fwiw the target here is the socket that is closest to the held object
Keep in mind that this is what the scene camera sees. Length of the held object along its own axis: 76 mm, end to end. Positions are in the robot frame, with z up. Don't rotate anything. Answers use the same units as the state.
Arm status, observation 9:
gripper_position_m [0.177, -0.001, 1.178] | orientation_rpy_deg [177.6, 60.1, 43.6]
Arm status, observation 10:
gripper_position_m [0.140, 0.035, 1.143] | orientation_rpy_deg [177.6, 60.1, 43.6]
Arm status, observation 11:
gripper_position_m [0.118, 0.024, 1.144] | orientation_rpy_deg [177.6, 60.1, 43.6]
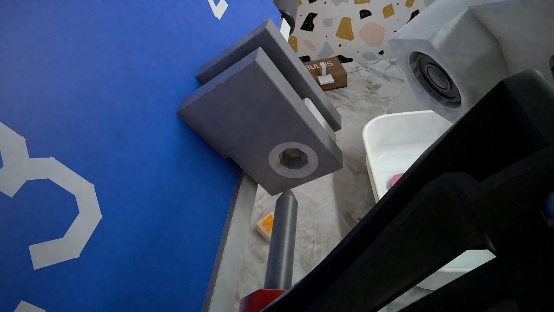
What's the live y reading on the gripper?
0.024
